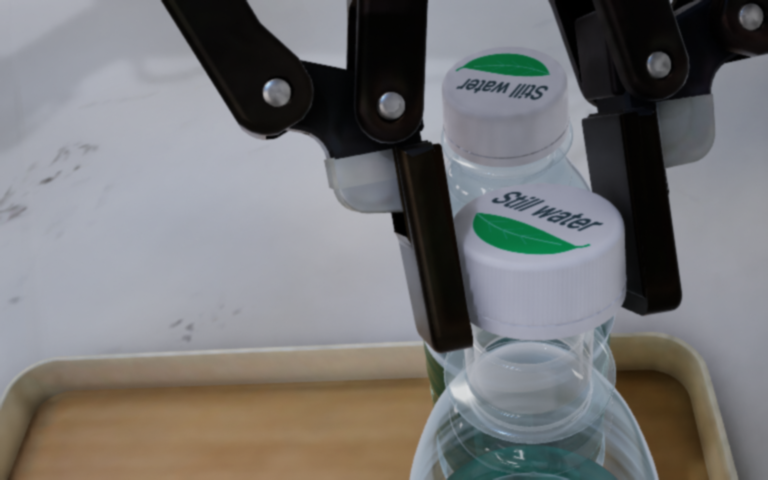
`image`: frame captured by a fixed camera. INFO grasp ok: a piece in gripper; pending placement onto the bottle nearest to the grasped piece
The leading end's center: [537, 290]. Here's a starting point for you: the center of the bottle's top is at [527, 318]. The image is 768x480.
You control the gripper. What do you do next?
Tilt the piece's upper end 14.1° to the near side, pivoting on its leading end. Shift the piece 2 mm left and 3 mm to the near side. Then guide it straight on.
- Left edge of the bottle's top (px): [460, 318]
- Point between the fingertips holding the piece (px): [543, 324]
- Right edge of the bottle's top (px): [594, 317]
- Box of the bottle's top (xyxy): [461, 270, 594, 371]
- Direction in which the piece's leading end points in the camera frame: [0.11, 0.86, 0.50]
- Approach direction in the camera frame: [0.13, 0.71, 0.69]
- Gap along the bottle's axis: 4 mm
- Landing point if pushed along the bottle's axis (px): [538, 305]
